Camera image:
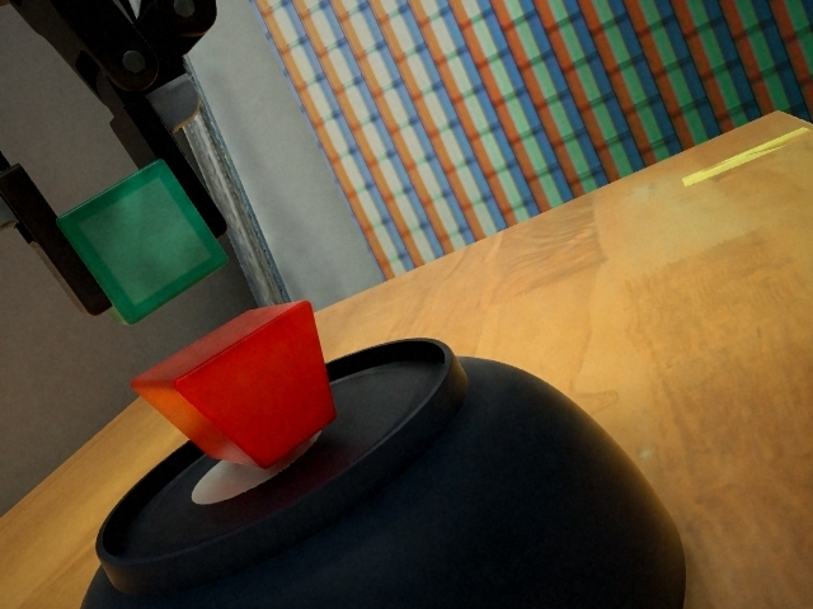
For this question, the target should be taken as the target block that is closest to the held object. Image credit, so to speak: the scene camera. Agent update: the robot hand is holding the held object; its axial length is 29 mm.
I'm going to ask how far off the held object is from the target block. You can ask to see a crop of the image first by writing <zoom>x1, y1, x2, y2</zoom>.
<zoom>100, 90, 480, 470</zoom>
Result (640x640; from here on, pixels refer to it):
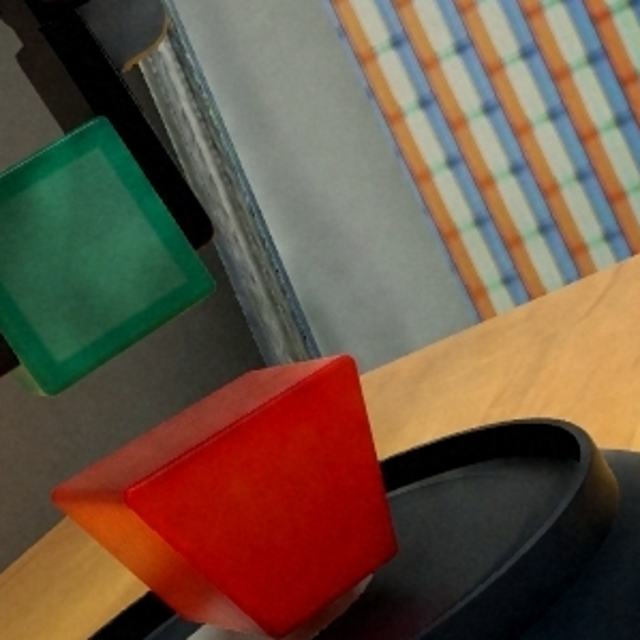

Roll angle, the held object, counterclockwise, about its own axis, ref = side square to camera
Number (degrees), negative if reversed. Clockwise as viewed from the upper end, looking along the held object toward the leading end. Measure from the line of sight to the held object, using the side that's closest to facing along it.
9
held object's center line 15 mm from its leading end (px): x=62, y=258

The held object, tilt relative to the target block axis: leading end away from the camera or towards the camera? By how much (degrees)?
1° away
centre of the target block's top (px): x=194, y=423
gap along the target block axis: 15.7 mm
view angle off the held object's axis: 85°

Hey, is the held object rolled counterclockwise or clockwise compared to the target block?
clockwise
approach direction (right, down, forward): [0.44, 0.87, 0.21]

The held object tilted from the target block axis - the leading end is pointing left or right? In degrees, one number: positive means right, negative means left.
5
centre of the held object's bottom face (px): x=120, y=343
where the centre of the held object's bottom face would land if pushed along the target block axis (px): x=172, y=434
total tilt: 5°
